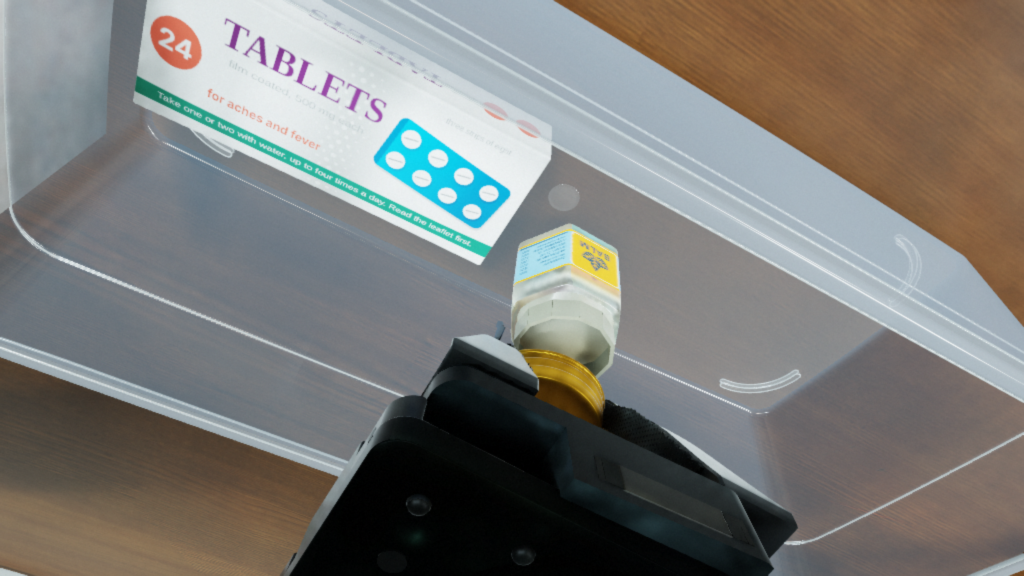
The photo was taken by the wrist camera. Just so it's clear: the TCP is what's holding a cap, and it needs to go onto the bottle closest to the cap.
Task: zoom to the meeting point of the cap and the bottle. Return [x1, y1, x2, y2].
[380, 190, 650, 460]
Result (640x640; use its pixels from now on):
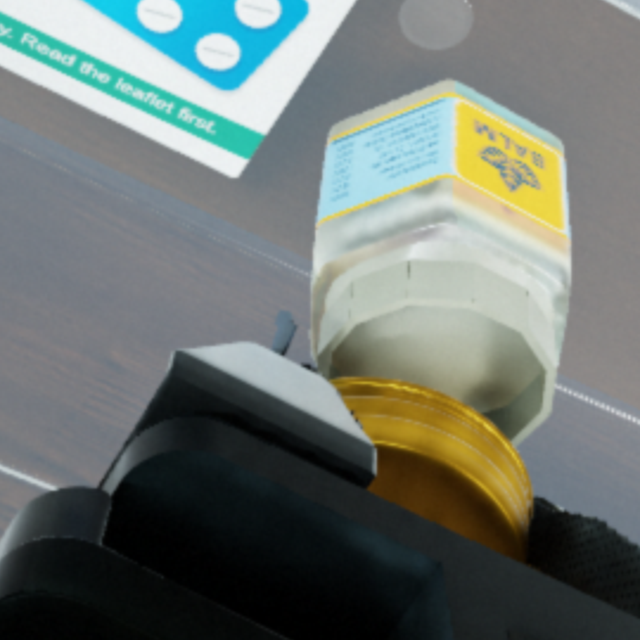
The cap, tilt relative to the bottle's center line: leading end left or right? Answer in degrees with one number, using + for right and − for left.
4
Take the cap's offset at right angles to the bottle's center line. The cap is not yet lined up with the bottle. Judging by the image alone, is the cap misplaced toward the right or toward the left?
Toward the left
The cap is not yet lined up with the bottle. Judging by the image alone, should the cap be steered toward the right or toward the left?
Toward the right
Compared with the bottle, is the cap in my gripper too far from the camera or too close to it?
It's too close to the camera.
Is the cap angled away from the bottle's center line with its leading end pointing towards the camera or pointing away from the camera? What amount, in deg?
away, 5°
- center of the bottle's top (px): (434, 385)
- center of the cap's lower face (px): (379, 491)
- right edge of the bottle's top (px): (556, 392)
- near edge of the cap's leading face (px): (384, 375)
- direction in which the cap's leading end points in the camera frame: [0.15, -0.58, 0.80]
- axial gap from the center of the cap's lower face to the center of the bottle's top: 21.3 mm
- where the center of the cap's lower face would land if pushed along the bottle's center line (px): (387, 376)
